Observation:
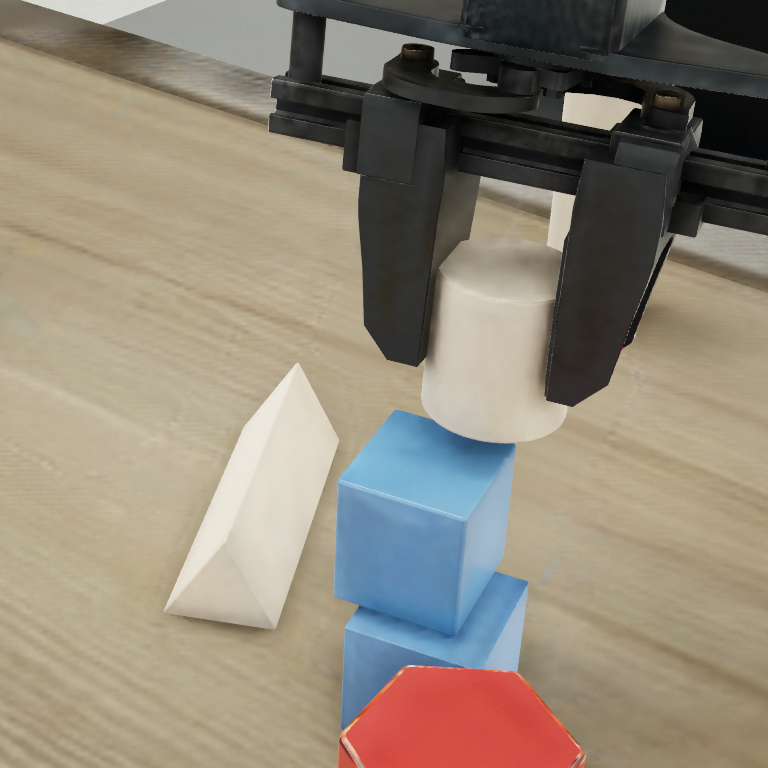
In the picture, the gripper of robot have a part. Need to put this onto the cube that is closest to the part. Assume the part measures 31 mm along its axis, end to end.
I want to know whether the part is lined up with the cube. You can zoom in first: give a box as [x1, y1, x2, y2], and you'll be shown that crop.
[260, 180, 710, 630]
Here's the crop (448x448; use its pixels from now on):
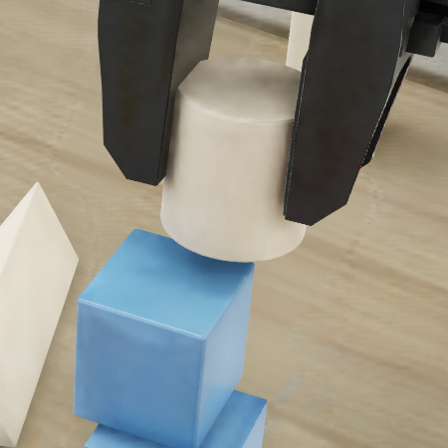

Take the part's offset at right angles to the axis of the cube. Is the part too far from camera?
Yes

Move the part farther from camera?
No

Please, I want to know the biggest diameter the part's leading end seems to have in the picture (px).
145 px

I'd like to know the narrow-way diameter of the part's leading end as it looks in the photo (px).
72 px

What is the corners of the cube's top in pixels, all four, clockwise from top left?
(134, 225), (257, 261), (205, 339), (74, 298)

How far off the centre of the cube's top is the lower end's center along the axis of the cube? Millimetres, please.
7 mm

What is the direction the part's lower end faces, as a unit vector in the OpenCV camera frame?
[-0.07, 0.87, 0.49]

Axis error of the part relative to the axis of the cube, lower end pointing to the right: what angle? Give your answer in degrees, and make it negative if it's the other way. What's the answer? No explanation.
-1.3

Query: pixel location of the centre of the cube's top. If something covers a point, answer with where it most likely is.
(168, 279)

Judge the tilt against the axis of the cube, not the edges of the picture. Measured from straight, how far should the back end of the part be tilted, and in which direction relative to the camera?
3.6°, toward the camera

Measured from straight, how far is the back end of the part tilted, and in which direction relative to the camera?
3.6°, away from the camera

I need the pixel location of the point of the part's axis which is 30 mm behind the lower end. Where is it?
(249, 90)

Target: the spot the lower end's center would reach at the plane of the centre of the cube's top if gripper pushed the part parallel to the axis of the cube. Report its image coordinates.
(229, 254)

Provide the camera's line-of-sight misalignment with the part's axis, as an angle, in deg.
60.0°

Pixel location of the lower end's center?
(232, 225)
